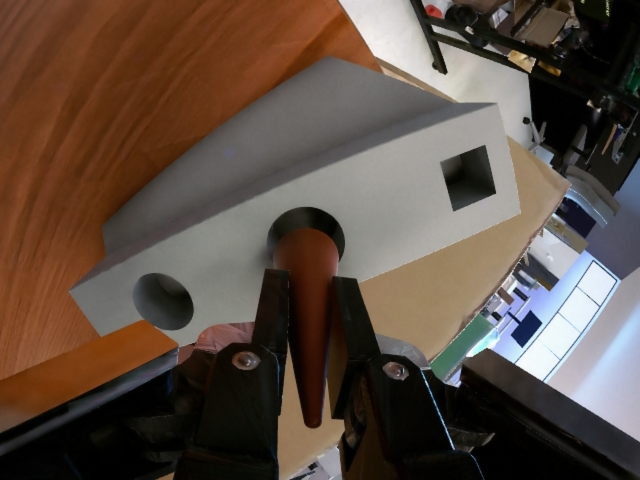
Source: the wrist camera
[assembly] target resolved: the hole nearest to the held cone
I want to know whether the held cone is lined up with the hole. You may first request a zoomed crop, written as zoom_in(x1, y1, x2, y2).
zoom_in(120, 150, 440, 470)
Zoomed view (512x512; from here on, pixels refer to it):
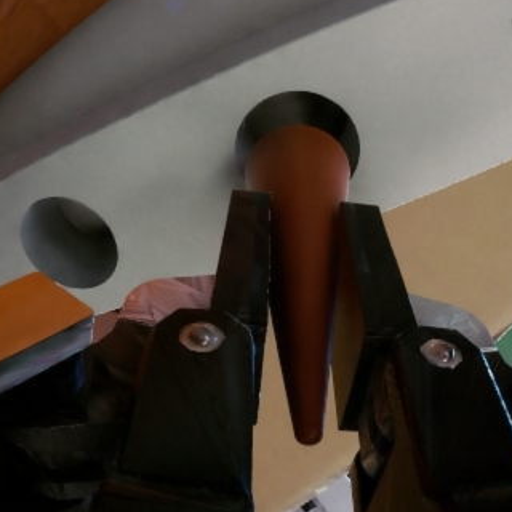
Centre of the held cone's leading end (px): [297, 174]
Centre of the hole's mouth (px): [297, 151]
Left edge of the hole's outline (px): [234, 153]
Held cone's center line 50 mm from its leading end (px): [303, 307]
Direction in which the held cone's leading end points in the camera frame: [-0.05, -0.35, 0.93]
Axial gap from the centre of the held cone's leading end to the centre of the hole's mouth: 1.1 mm
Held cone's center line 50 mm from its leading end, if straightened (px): [303, 311]
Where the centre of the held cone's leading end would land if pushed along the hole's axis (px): [297, 172]
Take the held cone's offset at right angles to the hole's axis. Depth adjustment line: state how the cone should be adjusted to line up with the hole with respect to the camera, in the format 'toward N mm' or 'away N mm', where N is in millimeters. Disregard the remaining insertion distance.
toward 5.3 mm
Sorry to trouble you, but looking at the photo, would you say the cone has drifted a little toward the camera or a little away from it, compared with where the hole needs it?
away
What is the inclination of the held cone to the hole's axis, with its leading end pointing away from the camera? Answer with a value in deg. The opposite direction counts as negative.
0.9
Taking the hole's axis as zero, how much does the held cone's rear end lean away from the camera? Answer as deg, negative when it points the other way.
-0.9
